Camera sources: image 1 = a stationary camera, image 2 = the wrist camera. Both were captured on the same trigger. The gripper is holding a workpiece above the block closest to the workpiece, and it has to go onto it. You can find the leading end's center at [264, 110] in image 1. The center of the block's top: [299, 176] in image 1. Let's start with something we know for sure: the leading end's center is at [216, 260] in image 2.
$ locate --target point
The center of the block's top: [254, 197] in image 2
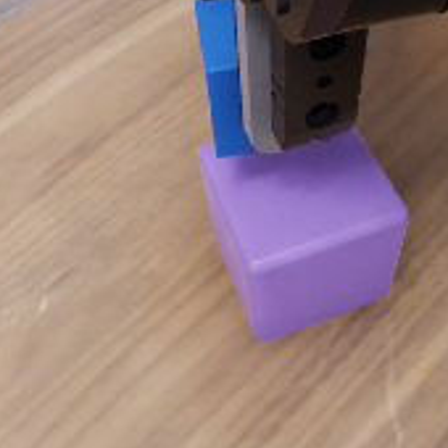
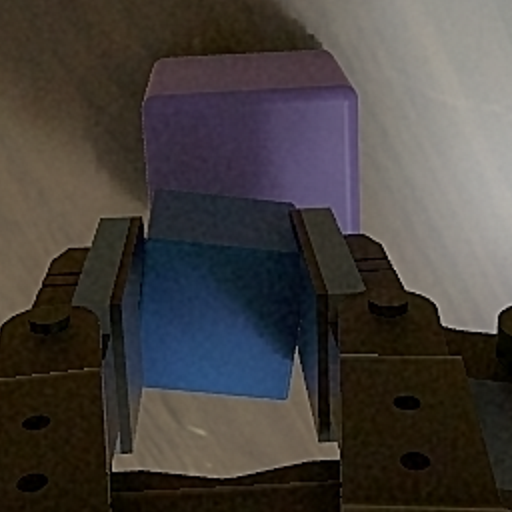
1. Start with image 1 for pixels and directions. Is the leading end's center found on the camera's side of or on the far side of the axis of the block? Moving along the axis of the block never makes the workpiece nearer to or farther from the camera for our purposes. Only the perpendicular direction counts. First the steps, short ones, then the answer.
Image 1: leading end at [264, 110], block at [299, 176]
Image 2: leading end at [216, 260], block at [254, 197]
Let g be the gap along the axis, d the offset away from image 1's camera, and s the offset to the right in image 1
s ≈ -7.7 mm
In image 1 it looks 14.9 mm out along the axis: 0.64 g + 0.77 d + 0.03 s = 14.9
In image 2 it looks -8.2 mm across the axis (right is positive): -0.91 d + 0.41 s = -8.2
Solving: g = 17.0 mm, d = 5.5 mm
So: far side
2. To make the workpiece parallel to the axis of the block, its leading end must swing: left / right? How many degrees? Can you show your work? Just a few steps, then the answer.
Leading end at [264, 110]
10 mm back along its center line: [263, 78]
If it were straight, that would be at [262, 77]
The difference has a component of 0.7 px right
At about 4.65 px/mm, that's 0.7 / 4.65 = 0.2 mm
Its rear end leans asin(0.2 / 10) = 1° that way, so its leading end points left
So: right, 1 degree
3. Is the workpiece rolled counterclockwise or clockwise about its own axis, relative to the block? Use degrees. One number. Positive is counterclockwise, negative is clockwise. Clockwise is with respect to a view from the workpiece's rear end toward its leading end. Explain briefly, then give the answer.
Across its leading end, its midline runs from [210, 119] to [317, 103]
Matched to the block, that would run from [212, 126] to [314, 97]
So it's rolled about 10° clockwise
So: -10
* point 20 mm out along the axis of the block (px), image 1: [299, 117]
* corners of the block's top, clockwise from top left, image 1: [196, 144], [339, 102], [411, 212], [249, 269]
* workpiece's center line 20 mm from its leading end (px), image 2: [218, 309]
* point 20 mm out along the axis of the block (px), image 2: [259, 235]
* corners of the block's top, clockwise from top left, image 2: [142, 101], [357, 90], [359, 286], [158, 298]
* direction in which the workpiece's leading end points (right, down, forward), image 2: [-0.04, -0.28, 0.96]
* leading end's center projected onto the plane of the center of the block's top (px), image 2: [216, 225]
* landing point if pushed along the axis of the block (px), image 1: [267, 160]
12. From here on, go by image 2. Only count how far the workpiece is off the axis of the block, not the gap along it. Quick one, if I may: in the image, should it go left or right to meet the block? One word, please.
right
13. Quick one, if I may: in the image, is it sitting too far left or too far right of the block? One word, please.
left
